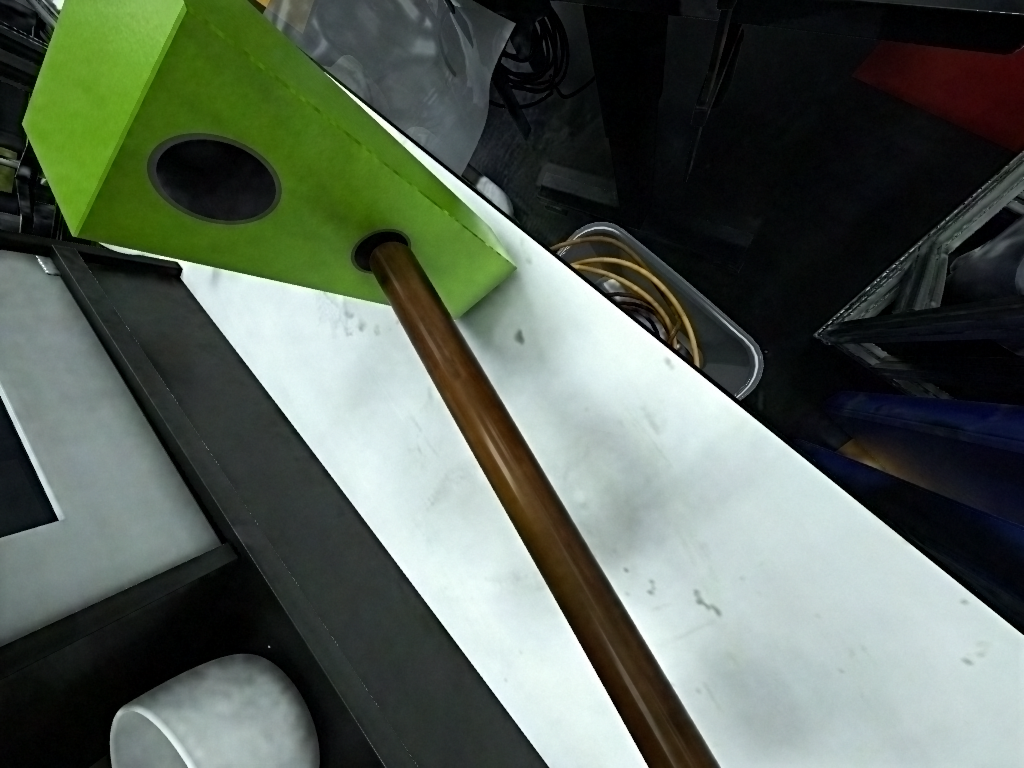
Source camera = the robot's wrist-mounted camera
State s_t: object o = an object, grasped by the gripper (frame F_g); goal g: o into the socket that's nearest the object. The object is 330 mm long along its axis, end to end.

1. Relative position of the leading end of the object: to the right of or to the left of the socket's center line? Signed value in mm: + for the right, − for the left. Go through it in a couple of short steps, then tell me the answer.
Leading end at (390, 257), socket at (382, 252)
Gap along the axis ≈ 3.3 mm
Pushed straight in, it lands at (386, 250)
Its miss has a component of 4.2 px to the right
Scale that way ≈ 2.74 px/mm
Offset = 4.2 / 2.74 = 1.5 mm
=> 1.5
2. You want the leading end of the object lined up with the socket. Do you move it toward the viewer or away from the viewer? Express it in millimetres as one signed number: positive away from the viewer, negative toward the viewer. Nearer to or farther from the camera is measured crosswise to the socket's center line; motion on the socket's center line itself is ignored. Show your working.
Leading end at (390, 257), socket at (382, 252)
Gap along the axis ≈ 3.3 mm
Pushed straight in, it lands at (386, 250)
Its miss has a component of 0.1 px away from the viewer
Scale that way ≈ 1.83 px/mm
Offset = 0.1 / 1.83 = 0.1 mm
=> -0.1
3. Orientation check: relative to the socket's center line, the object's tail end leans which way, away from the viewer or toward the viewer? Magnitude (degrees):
13° toward
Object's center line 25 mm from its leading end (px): (418, 305)
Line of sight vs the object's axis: 42°
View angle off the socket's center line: 54°
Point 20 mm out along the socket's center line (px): (408, 296)
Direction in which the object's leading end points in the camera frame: [-0.51, -0.79, 0.35]
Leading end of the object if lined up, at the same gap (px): (386, 259)
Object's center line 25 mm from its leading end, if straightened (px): (423, 313)
